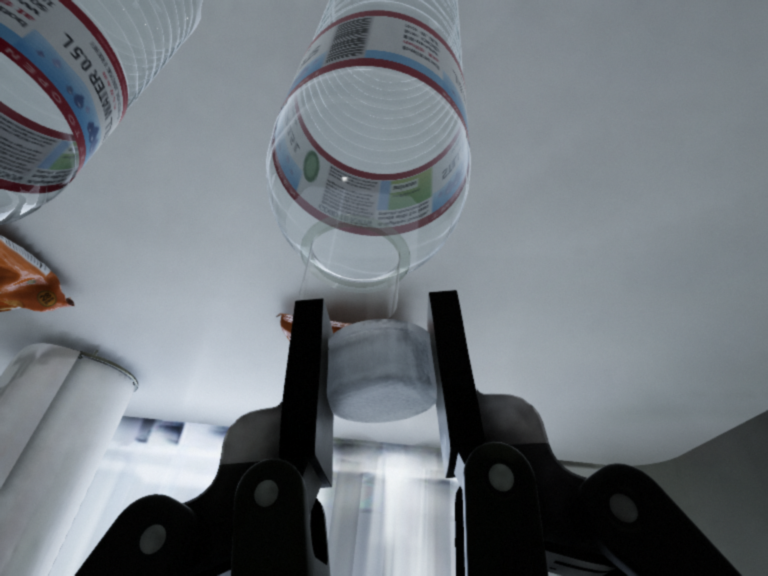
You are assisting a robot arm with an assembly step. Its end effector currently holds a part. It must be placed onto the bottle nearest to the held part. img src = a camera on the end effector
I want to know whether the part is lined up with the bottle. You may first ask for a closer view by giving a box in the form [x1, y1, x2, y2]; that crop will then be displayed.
[220, 120, 540, 440]
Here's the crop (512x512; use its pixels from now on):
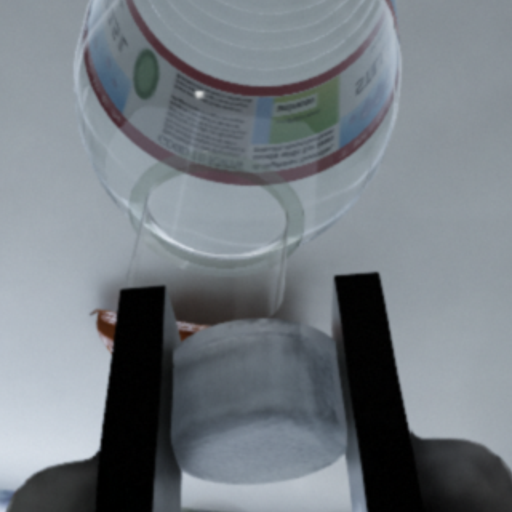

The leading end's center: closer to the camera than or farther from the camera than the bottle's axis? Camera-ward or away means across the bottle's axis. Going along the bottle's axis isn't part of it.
Farther

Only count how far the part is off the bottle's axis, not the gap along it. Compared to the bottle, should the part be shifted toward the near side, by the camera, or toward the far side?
Toward the near side, 10.1 mm.

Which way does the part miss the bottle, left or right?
right

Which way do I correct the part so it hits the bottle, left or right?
left

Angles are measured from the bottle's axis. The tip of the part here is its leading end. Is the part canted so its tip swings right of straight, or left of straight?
Left

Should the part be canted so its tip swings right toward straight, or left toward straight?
Right

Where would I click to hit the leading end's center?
(254, 368)

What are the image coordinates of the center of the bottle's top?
(216, 223)

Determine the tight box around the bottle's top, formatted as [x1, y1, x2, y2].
[128, 158, 304, 278]

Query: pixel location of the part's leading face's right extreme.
(340, 367)

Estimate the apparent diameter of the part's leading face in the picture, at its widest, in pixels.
177

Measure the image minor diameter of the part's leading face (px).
90

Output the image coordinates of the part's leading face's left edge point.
(165, 368)

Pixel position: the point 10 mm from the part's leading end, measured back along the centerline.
(258, 425)

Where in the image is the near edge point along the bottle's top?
(221, 158)

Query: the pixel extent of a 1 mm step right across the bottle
6.0

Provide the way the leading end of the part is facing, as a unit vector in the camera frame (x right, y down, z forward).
[-0.07, -0.78, 0.62]

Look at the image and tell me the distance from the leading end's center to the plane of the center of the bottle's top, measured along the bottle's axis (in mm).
20.8

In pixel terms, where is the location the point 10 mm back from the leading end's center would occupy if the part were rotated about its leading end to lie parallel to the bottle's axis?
(248, 425)

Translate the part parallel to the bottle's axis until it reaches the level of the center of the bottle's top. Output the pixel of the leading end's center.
(264, 267)
